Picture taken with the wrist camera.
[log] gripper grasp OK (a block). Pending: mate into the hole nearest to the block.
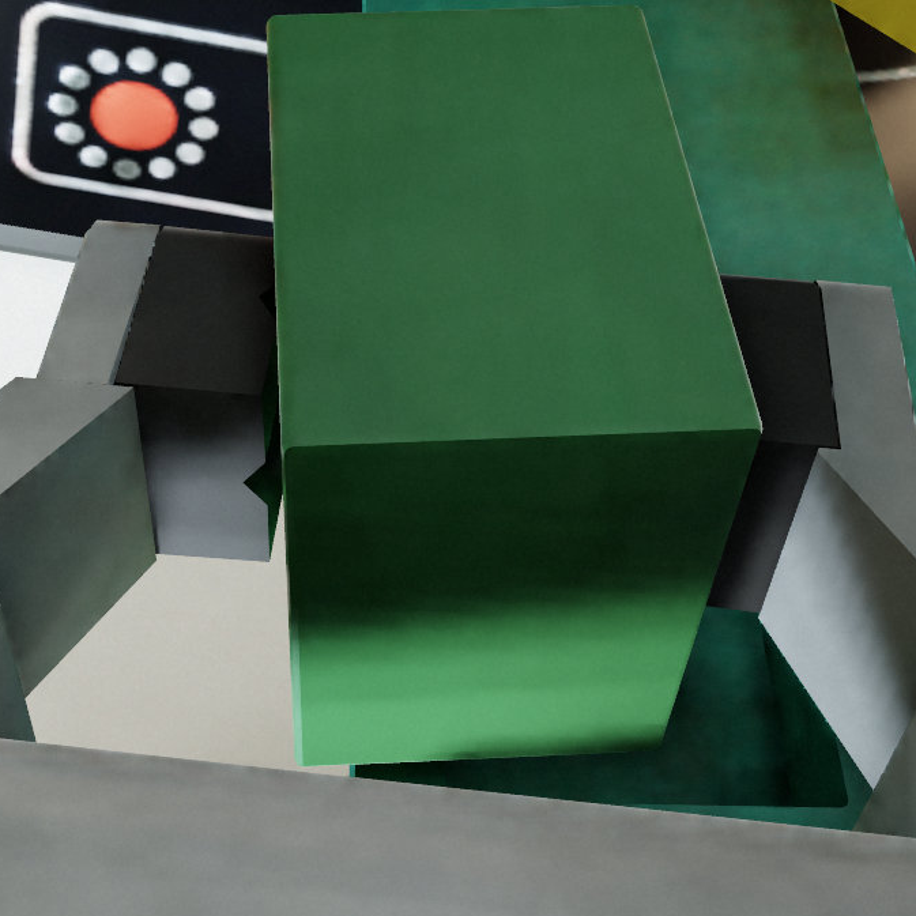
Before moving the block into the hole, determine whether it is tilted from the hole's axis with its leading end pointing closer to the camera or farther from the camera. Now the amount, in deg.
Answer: farther, 1 degree

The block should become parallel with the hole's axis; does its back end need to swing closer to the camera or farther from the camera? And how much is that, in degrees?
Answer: farther, 1 degree

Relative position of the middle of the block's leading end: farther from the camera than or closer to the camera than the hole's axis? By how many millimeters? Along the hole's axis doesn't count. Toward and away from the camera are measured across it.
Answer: closer, 3.3 mm

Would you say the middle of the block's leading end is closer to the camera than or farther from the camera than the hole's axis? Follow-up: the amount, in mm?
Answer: closer, 3.3 mm

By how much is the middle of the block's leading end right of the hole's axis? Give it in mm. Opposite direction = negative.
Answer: -13.5

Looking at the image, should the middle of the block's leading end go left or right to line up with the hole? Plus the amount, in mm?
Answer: right, 13.5 mm

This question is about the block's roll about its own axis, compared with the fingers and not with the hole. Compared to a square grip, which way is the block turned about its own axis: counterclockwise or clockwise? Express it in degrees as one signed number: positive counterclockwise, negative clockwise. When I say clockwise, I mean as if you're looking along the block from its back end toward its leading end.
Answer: +10

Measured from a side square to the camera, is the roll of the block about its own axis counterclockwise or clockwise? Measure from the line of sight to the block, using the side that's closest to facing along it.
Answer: counterclockwise

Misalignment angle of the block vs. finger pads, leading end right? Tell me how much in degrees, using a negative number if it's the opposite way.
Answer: 0

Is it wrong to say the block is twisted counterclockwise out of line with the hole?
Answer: No

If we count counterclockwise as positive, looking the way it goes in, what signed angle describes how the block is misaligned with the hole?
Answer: 4°

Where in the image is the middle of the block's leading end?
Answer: (452, 540)

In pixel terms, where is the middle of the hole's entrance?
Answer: (620, 568)

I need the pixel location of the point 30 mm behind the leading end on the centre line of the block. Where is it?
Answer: (478, 272)

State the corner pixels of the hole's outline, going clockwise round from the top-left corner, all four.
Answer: (434, 375), (761, 380), (850, 807), (445, 800)

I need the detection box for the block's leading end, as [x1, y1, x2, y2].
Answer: [280, 354, 661, 770]

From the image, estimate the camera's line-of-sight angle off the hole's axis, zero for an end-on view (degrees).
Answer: 36 degrees

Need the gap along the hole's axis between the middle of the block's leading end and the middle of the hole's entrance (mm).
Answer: 4.3 mm

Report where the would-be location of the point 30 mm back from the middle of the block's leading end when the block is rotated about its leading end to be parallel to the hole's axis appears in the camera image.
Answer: (477, 268)
